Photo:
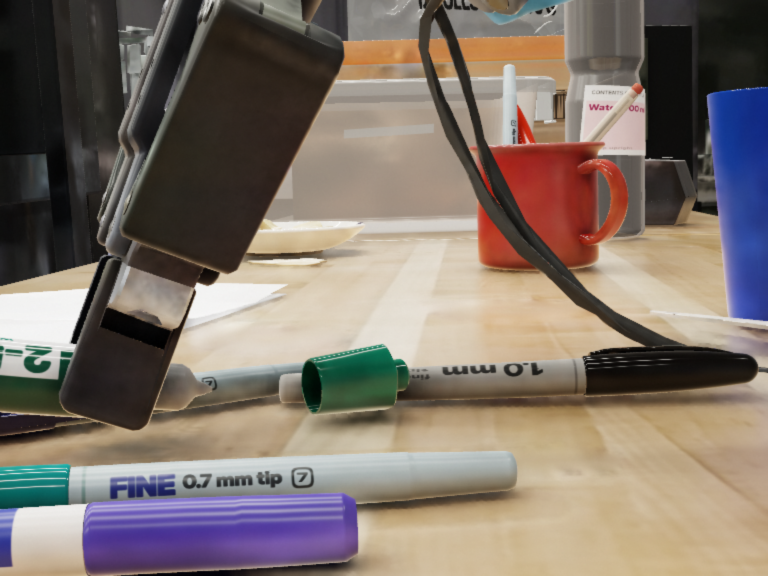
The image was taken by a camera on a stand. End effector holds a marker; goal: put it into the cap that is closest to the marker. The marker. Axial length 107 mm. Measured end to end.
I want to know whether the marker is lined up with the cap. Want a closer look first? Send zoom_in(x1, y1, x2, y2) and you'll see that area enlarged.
zoom_in(130, 280, 340, 490)
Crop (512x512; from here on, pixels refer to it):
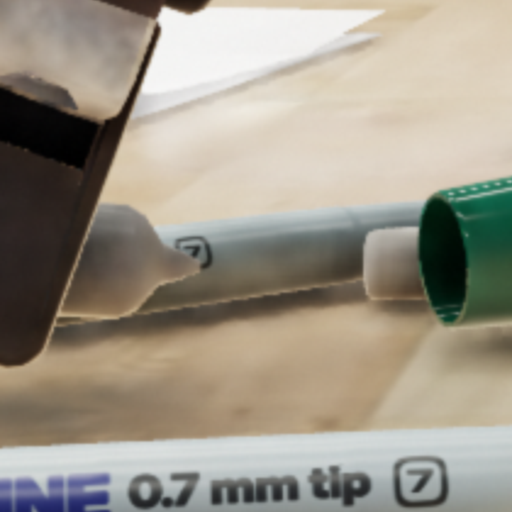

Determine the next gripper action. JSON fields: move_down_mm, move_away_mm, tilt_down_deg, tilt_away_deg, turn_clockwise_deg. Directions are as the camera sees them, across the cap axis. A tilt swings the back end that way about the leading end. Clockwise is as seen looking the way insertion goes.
{"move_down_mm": 2.1, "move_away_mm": 4.3, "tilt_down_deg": 11, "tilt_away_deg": -7, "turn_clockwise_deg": 0}

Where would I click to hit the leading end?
(199, 266)

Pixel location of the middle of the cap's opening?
(443, 259)

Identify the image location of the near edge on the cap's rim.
(466, 257)

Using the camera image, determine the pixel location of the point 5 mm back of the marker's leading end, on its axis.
(152, 262)

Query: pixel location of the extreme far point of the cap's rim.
(420, 262)

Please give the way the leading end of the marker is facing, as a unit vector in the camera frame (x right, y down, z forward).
[0.94, 0.12, 0.31]

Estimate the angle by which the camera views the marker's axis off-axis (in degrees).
80

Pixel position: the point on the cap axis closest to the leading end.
(190, 288)

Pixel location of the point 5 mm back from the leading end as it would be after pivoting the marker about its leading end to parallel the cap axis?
(153, 271)

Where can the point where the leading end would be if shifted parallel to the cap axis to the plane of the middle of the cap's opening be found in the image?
(455, 239)
